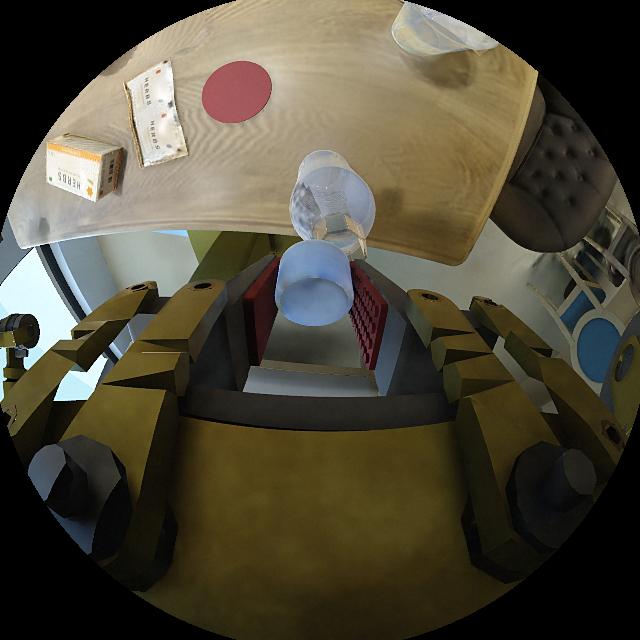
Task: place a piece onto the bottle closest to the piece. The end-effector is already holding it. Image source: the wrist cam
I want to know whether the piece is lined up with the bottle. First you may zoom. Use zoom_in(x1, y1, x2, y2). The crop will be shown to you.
zoom_in(210, 140, 410, 340)
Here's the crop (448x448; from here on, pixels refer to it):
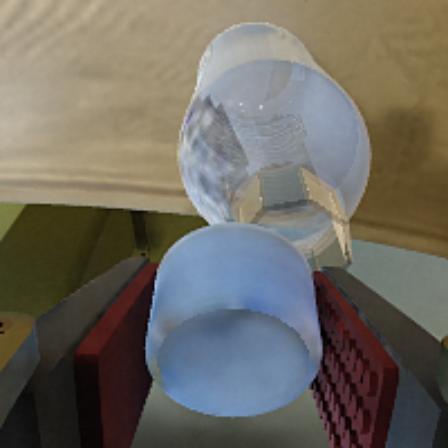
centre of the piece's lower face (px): (234, 287)
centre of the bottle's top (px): (295, 252)
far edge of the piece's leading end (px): (242, 343)
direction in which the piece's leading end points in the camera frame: [-0.01, -0.77, 0.64]
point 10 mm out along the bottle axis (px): (300, 277)
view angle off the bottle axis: 31 deg
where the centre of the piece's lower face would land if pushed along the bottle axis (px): (234, 261)

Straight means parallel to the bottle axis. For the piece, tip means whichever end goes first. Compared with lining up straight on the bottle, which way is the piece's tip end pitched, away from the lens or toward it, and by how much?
Toward the lens, 3°

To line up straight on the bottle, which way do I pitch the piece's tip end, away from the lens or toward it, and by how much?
Away from the lens, 3°

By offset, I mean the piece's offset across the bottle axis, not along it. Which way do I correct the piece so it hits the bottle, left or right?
right

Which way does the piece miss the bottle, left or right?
left

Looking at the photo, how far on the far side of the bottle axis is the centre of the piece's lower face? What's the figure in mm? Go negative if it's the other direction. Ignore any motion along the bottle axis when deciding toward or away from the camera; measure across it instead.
1
